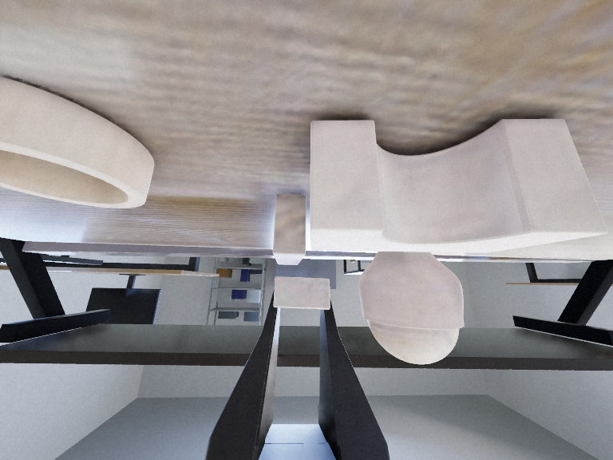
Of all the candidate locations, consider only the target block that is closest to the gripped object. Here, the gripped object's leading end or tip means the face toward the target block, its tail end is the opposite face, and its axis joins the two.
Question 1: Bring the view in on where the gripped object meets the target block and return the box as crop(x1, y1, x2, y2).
crop(250, 240, 350, 340)
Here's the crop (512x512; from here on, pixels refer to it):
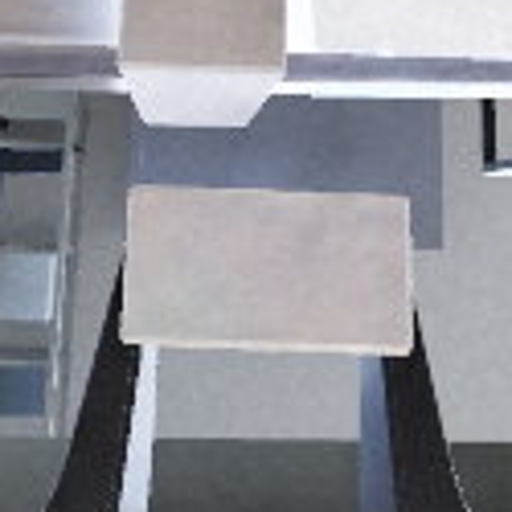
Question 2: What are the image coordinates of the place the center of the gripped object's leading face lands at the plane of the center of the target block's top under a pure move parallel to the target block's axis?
[265, 120]
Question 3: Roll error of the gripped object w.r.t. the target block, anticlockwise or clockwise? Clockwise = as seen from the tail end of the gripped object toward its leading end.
anticlockwise
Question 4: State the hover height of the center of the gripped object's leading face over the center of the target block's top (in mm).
11.4
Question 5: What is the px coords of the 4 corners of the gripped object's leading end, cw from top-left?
[122, 183], [410, 195], [352, 226], [168, 218]
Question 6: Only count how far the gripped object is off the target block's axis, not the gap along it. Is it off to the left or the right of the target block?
right
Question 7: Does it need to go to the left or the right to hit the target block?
left
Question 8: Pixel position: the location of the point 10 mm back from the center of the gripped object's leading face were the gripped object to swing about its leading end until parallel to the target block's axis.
[261, 291]
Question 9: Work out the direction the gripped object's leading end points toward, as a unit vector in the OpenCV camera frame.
[0.04, -0.95, 0.31]
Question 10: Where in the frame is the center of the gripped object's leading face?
[263, 209]
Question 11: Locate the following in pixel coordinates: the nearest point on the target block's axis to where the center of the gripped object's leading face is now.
[192, 207]
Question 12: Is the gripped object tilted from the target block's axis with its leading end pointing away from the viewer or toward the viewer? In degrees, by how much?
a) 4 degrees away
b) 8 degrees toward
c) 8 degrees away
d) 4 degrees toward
a
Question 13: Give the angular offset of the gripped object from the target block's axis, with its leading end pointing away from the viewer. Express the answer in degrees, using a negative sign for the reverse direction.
4
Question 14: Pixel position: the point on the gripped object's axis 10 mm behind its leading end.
[259, 291]
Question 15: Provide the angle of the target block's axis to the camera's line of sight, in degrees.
84
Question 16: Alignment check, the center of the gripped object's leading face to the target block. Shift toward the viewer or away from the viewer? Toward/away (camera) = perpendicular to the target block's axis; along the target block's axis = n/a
toward
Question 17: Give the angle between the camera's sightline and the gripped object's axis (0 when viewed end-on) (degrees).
86
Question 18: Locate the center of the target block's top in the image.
[197, 105]
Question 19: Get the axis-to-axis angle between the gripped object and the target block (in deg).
4
